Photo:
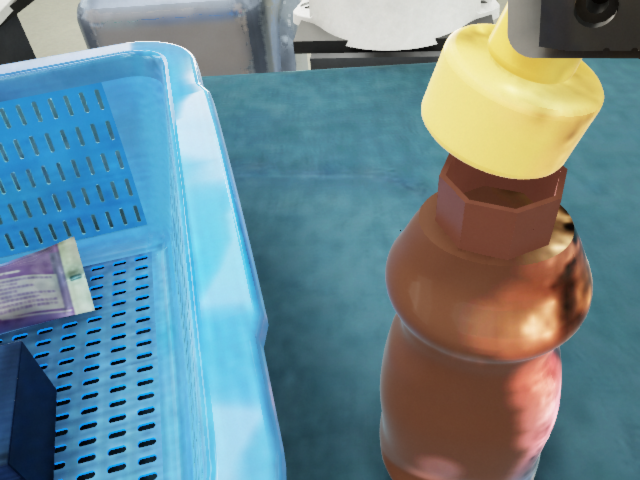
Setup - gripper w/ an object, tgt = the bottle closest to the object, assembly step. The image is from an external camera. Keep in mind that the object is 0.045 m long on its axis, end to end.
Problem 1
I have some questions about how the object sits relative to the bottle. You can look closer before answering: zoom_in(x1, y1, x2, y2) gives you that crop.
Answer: zoom_in(330, 10, 590, 270)
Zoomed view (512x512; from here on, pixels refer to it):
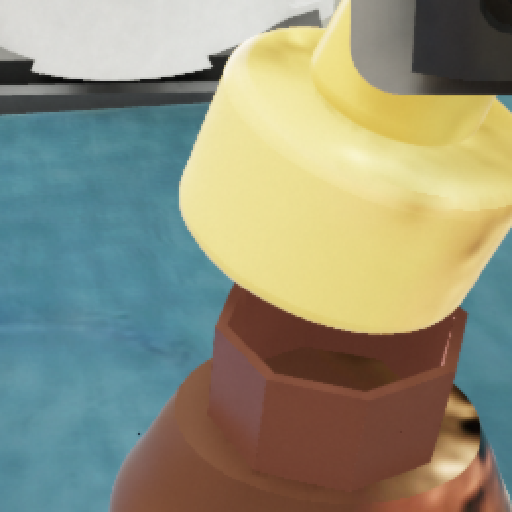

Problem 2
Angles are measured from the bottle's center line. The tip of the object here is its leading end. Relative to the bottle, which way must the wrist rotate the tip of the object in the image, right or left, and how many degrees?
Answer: Right, 16.6 degrees

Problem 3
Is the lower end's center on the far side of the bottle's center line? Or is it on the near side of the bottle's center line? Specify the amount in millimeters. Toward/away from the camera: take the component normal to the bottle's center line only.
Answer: 3.7 mm to the far side

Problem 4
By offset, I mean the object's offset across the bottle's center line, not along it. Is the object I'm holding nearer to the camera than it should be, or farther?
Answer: It's farther than it should be.
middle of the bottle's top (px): (342, 319)
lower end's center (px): (316, 240)
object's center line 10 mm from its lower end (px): (354, 169)
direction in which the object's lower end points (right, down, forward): [-0.20, 0.67, 0.72]
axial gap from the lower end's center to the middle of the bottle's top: 8.3 mm
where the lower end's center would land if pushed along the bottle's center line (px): (308, 297)
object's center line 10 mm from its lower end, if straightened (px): (328, 164)
